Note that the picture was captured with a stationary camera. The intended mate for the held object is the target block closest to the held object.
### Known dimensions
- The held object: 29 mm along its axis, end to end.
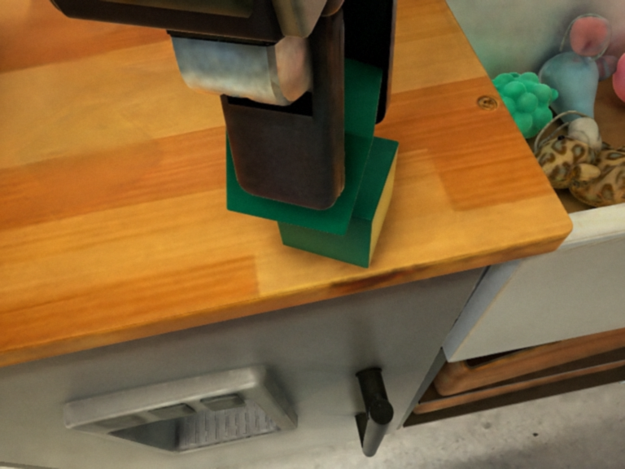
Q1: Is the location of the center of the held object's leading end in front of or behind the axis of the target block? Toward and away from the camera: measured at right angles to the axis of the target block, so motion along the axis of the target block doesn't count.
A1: In front

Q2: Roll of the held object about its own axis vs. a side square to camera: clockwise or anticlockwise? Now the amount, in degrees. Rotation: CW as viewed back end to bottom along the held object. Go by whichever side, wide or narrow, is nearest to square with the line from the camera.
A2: 6 degrees clockwise

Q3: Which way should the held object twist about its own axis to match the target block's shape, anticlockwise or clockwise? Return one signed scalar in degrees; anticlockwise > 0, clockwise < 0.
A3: -9

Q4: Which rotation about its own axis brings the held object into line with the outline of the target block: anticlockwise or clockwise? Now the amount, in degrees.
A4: 9 degrees clockwise
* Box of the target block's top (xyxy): [268, 119, 400, 221]
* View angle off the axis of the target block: 39 degrees
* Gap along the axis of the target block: 8 mm
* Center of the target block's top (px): (335, 166)
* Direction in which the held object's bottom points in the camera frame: [-0.13, 0.66, 0.74]

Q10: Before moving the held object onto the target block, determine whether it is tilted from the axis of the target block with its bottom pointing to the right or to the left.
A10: Left

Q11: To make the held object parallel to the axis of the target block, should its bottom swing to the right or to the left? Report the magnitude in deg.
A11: 12 degrees right

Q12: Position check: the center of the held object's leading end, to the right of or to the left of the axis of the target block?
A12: Left
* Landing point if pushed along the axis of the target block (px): (299, 201)

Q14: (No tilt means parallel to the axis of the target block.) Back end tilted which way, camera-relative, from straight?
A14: Away from the camera.

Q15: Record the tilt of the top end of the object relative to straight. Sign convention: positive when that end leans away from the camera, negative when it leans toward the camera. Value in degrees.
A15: 10°
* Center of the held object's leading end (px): (297, 184)
